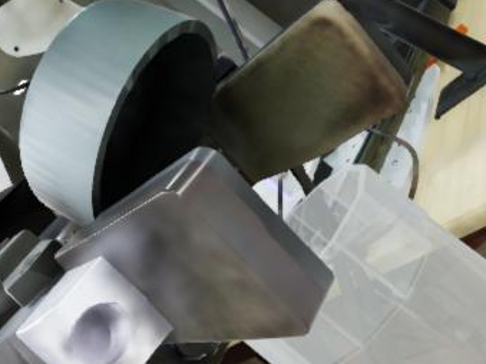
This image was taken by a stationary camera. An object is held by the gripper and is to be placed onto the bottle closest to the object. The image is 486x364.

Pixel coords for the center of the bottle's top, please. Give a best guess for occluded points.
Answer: [290, 243]
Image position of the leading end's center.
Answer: [165, 137]
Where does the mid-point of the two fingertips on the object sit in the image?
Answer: [337, 111]
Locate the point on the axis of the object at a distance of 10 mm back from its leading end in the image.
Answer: [119, 118]
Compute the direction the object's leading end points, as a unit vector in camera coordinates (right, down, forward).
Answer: [0.85, 0.39, -0.36]
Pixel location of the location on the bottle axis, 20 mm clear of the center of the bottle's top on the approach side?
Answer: [199, 170]
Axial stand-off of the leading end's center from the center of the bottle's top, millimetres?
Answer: 28 mm
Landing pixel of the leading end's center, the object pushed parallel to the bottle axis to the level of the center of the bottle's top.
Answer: [293, 240]
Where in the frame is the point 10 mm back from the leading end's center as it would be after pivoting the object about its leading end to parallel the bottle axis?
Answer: [121, 103]
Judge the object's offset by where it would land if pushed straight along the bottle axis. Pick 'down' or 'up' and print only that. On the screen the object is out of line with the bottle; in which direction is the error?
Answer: up
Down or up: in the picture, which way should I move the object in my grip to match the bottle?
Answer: down
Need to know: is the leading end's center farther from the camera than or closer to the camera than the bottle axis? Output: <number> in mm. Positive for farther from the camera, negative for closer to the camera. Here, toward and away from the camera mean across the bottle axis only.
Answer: 0
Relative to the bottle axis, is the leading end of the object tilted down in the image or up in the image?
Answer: Up
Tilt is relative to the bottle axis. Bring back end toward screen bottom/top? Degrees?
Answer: Toward screen top, 14.1°
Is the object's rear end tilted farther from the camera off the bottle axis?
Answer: Yes
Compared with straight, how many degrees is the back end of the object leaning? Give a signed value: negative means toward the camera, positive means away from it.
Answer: +16.6°
